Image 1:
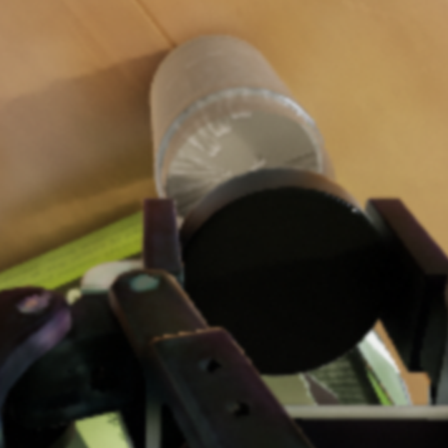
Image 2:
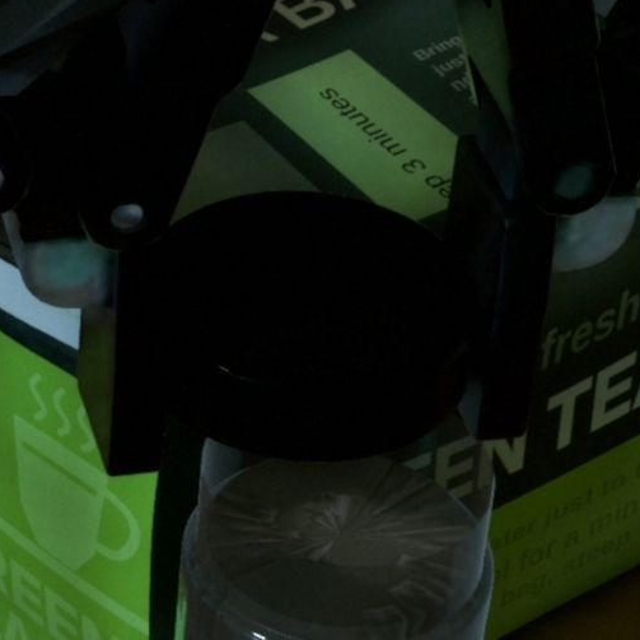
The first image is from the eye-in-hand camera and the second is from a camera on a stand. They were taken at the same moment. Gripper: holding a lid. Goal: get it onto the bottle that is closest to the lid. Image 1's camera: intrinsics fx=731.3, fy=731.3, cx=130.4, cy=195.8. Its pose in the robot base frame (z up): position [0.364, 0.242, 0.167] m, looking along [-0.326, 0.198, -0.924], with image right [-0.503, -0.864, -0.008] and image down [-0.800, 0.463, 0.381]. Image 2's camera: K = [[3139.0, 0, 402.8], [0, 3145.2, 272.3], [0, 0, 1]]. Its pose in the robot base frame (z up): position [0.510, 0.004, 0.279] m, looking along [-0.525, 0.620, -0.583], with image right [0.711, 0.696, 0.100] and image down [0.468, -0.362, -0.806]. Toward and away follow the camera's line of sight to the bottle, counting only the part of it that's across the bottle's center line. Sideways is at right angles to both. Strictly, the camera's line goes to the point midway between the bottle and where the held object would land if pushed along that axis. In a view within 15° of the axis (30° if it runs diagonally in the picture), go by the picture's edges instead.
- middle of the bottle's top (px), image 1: (242, 176)
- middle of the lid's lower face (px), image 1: (272, 261)
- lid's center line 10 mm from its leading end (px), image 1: (280, 283)
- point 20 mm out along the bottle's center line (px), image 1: (255, 208)
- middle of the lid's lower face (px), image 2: (302, 357)
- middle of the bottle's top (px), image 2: (341, 535)
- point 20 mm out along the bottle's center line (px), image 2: (354, 421)
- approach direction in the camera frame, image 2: [-0.10, 0.81, 0.58]
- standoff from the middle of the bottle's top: 22.1 mm
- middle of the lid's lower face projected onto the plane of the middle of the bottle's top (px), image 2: (289, 483)
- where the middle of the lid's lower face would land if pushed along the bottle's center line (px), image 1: (257, 220)
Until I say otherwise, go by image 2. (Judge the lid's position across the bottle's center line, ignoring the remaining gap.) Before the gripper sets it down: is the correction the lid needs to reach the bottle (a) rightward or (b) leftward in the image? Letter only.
a
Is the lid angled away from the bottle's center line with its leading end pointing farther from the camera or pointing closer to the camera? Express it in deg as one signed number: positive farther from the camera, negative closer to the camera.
0
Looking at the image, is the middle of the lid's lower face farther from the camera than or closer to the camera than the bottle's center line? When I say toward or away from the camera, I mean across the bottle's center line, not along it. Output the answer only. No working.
farther
